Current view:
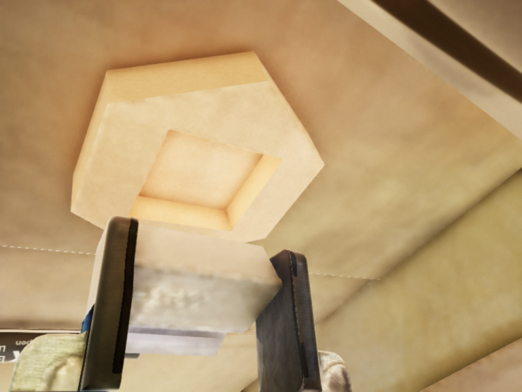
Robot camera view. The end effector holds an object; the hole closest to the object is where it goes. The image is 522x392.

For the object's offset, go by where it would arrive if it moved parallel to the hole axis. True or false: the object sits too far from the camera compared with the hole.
True

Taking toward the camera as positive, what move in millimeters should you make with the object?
6 mm

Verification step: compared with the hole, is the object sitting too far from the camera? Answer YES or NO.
YES

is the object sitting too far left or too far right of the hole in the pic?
too far left

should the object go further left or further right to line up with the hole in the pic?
further right

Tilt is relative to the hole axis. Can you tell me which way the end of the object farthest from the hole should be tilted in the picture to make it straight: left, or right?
Left

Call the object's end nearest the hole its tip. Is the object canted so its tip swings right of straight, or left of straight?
Left

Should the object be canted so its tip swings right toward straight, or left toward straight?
Right

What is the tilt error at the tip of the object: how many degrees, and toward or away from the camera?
18° away from the camera
